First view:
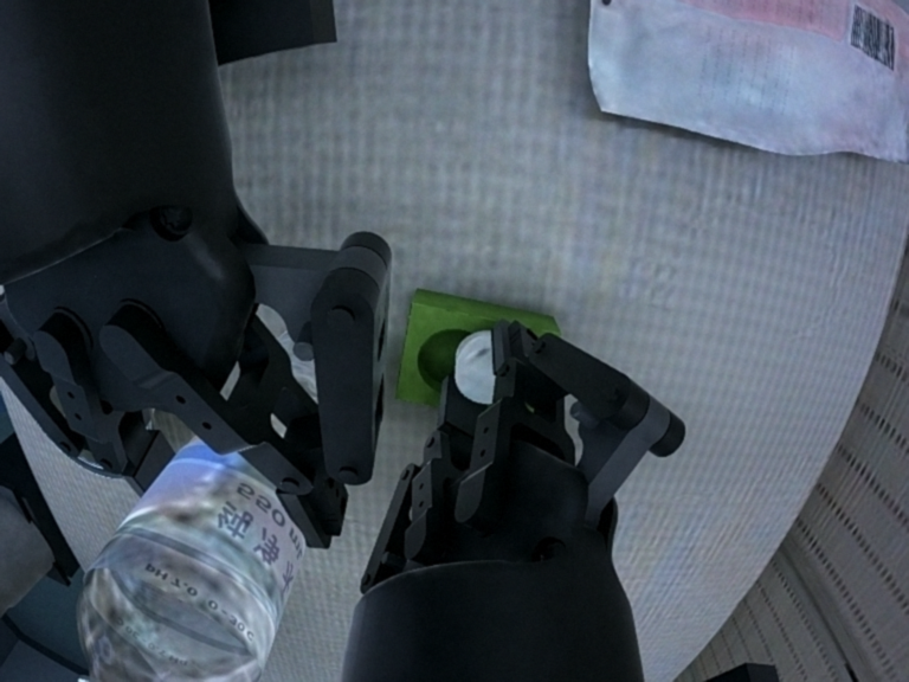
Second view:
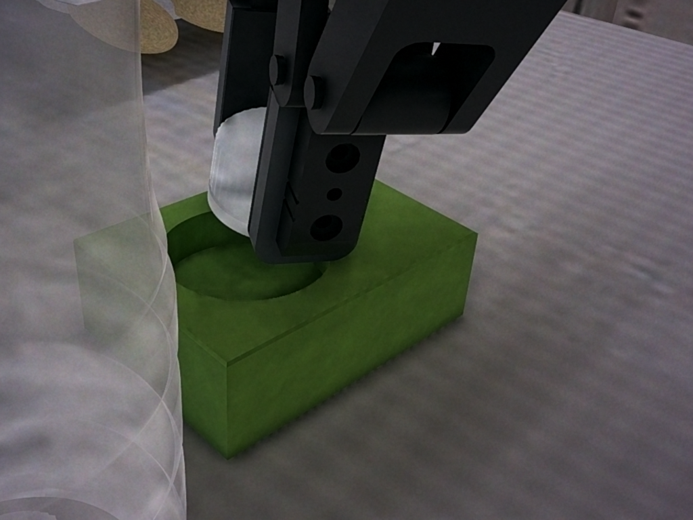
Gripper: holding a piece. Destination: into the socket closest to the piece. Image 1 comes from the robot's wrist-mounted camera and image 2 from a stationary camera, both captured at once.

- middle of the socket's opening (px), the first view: (454, 363)
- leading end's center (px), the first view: (488, 358)
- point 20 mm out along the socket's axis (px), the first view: (452, 383)
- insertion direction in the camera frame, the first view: [0.04, -0.39, 0.92]
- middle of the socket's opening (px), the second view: (245, 250)
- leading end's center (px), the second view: (276, 201)
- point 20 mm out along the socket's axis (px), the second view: (246, 165)
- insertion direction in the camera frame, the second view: [-0.07, 0.83, 0.55]
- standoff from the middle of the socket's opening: 3.2 mm
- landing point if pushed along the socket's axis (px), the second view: (276, 213)
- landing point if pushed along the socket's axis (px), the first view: (488, 355)
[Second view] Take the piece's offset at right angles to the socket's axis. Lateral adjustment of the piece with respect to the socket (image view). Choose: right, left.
Left
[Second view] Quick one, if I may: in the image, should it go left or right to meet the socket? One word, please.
left
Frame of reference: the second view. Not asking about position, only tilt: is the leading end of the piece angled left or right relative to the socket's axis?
left
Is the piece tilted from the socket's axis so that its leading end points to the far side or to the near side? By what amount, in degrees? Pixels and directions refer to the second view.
far side, 6°
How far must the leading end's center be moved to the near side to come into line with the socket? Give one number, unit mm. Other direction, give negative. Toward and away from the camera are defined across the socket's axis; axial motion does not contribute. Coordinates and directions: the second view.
+15.3
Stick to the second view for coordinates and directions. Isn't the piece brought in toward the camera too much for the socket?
No
